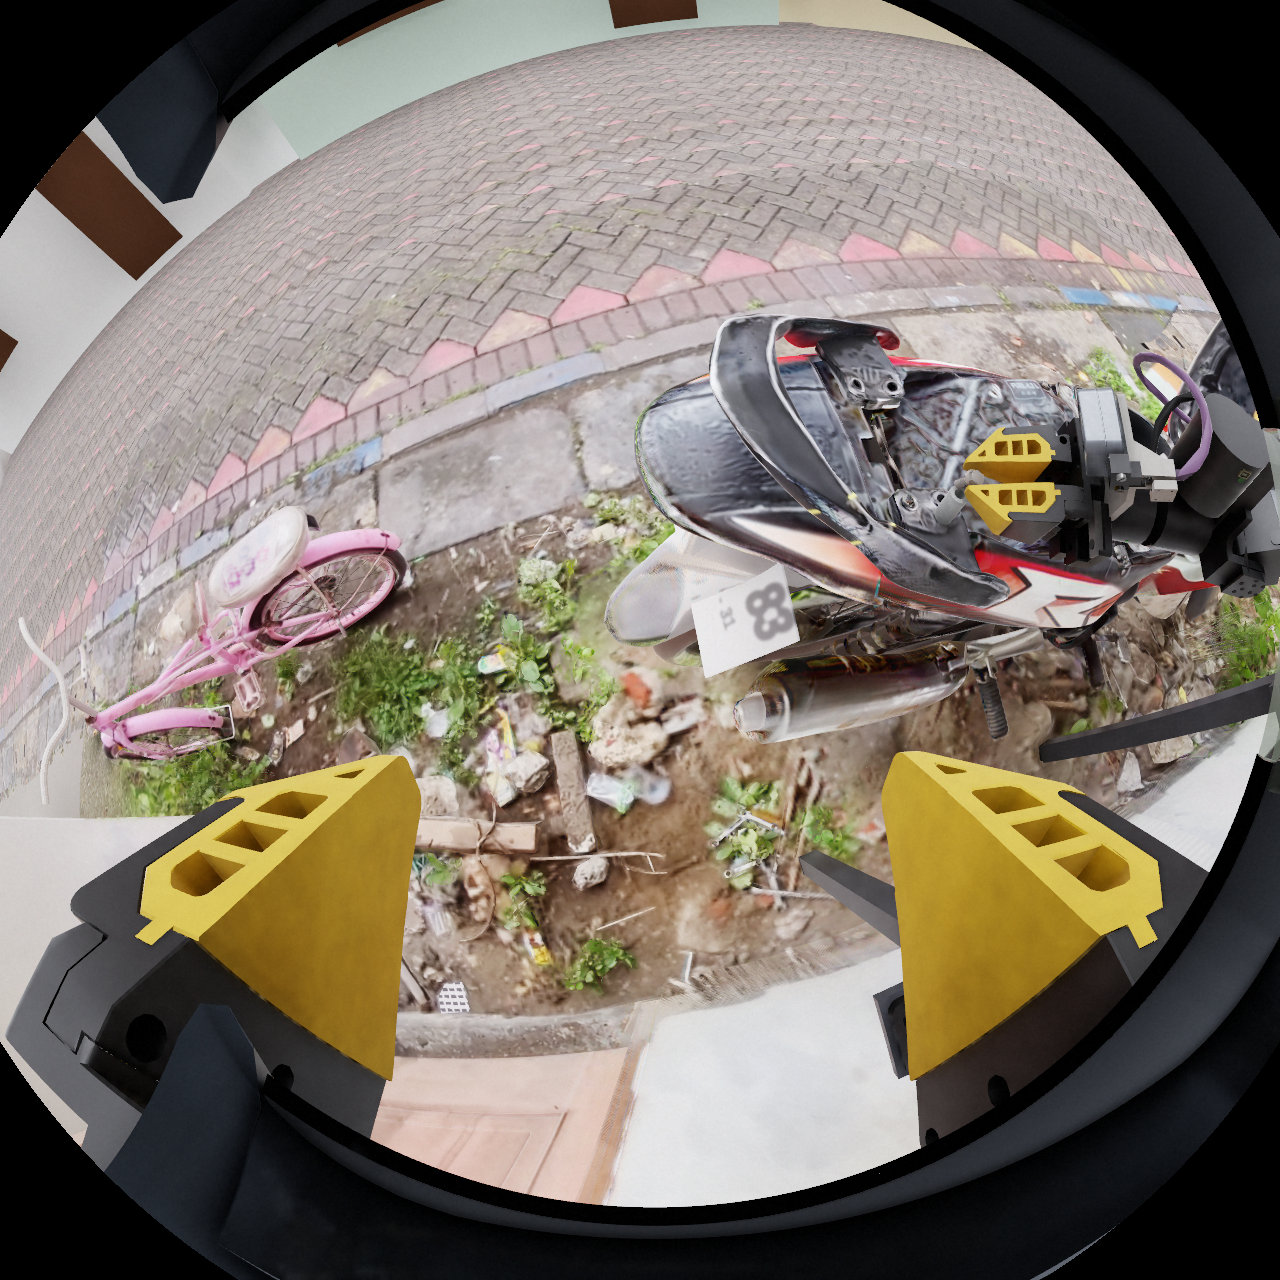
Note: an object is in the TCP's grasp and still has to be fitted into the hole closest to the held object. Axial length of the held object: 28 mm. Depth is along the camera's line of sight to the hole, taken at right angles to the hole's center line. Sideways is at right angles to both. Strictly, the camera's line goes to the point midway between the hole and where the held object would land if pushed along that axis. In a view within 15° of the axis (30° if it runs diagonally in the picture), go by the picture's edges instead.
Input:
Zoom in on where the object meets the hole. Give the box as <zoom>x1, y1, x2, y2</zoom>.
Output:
<zoom>920, 430, 1020, 530</zoom>
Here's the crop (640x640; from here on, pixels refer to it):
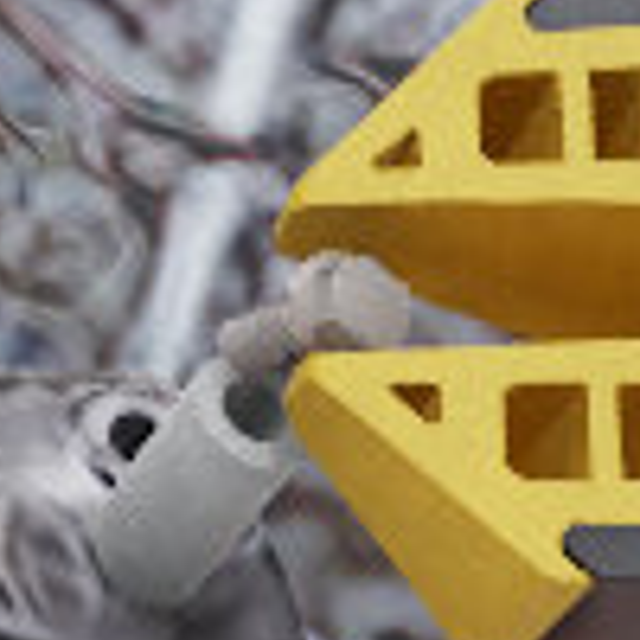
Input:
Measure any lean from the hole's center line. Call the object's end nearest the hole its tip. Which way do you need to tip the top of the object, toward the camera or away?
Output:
away
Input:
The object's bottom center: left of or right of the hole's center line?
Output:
Left
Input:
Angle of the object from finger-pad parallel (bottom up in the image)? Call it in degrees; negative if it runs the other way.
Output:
6.2
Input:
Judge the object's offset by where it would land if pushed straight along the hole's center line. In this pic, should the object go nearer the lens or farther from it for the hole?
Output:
Nearer
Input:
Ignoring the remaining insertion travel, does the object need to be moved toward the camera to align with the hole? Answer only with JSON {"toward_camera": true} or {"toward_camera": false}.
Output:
{"toward_camera": true}
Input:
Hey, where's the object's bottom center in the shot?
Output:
[238, 348]
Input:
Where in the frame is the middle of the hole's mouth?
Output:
[253, 410]
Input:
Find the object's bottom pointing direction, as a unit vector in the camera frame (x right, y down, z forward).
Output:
[0.02, -0.08, 1.00]
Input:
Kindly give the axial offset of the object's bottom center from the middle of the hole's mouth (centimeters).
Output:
0.19 cm
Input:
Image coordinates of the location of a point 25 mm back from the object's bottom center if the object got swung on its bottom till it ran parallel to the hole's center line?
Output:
[328, 224]
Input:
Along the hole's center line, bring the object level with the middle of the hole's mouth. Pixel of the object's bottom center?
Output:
[232, 357]
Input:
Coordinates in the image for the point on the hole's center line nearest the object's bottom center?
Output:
[260, 402]
